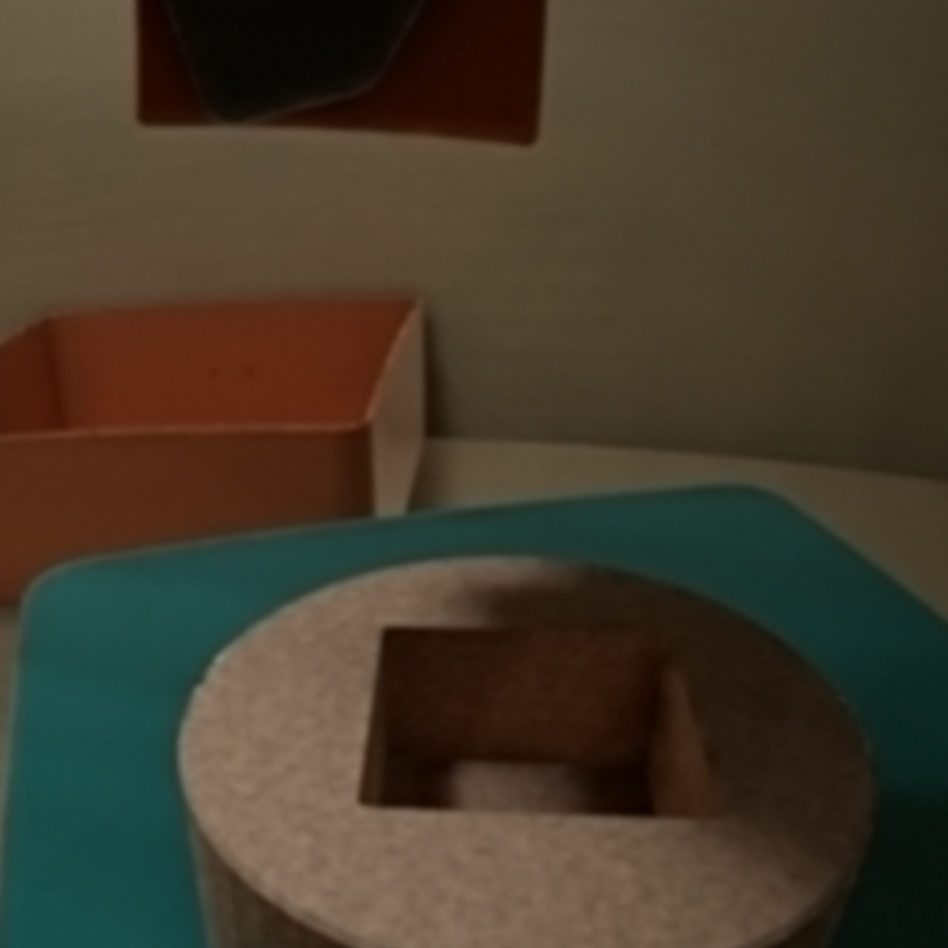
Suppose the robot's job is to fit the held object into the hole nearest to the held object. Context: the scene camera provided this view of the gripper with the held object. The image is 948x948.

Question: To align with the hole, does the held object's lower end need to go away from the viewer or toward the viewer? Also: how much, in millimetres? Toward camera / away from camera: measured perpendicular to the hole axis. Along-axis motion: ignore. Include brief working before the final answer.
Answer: Leading end at (327, 128), hole at (533, 709)
Gap along the axis ≈ 50.9 mm
Pushed straight in, it lands at (359, 632)
Its miss has a component of 73.4 px away from the viewer
Scale that way ≈ 5.37 px/mm
Offset = 73.4 / 5.37 = 13.7 mm
So: Toward, 13.7 mm
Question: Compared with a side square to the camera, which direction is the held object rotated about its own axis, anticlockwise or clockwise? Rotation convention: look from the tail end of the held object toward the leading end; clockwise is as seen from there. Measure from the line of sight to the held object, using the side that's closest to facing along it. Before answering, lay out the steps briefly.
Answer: Across its leading end, its midline runs from (153, 125) to (498, 141)
Square to the camera, that would run from (155, 125) to (500, 142)
So it's rolled about 4° anticlockwise
So: Anticlockwise
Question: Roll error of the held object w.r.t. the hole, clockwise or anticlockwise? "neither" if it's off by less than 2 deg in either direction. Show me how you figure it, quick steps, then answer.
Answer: Across its leading end, its midline runs from (153, 125) to (498, 141)
Matched to the hole, that would run from (158, 124) to (502, 142)
So it's rolled about 9° anticlockwise
So: Anticlockwise
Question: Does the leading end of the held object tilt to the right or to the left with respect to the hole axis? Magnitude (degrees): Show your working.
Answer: Leading end at (327, 128)
10 mm back along its center line: (331, 18)
If it were straight, that would be at (317, 18)
The difference has a component of 13.3 px to the right
At about 11.81 px/mm, that's 13.3 / 11.81 = 1.1 mm
Its tail end leans asin(1.1 / 10) = 6° that way, so its leading end points to the left
So: Left, 6 deg
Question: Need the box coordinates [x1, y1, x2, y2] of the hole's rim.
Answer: [355, 625, 722, 820]
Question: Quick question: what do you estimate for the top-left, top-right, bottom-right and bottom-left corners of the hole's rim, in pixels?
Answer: (382, 625), (667, 634), (722, 820), (355, 807)
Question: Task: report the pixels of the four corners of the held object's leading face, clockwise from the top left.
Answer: (133, 128), (168, 122), (467, 136), (541, 149)
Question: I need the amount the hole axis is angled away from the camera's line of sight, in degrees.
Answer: 56 deg
